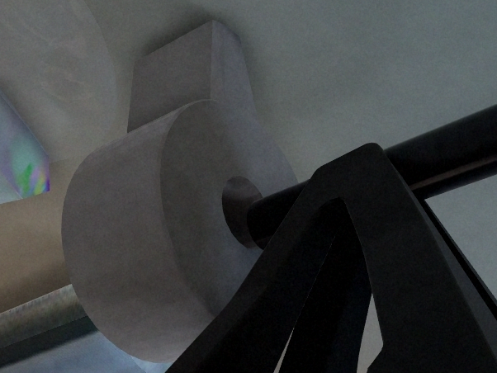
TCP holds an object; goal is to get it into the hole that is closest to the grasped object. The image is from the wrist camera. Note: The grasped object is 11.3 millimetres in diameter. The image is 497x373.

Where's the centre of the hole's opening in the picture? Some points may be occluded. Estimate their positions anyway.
[246, 212]

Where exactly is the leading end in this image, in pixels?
[265, 226]

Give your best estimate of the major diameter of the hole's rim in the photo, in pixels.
77

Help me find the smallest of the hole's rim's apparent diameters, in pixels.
43

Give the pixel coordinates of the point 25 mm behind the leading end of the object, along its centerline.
[362, 189]

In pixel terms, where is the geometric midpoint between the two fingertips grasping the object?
[362, 173]

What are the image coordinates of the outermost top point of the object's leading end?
[255, 200]

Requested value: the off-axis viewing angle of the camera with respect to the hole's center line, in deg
56

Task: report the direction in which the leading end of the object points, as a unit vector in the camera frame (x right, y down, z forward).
[-0.78, 0.36, 0.51]

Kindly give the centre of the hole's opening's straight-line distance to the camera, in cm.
14.7 cm

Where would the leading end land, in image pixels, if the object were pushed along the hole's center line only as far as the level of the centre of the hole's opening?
[253, 230]

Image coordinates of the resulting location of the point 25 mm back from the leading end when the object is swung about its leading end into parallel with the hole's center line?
[367, 190]

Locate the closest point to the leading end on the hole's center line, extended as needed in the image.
[258, 208]

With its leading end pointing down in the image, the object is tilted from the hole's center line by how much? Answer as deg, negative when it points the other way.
1

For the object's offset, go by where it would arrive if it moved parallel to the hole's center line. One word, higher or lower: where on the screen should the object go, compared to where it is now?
higher

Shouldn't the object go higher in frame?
Yes

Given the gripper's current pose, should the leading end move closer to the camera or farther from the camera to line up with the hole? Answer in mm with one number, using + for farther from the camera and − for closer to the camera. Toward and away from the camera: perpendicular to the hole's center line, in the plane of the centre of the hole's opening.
0

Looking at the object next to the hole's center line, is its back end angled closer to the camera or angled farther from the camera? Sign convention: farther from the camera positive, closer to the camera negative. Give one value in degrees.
-4

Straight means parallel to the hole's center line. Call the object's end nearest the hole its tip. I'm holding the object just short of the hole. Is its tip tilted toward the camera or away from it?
Away from the camera.
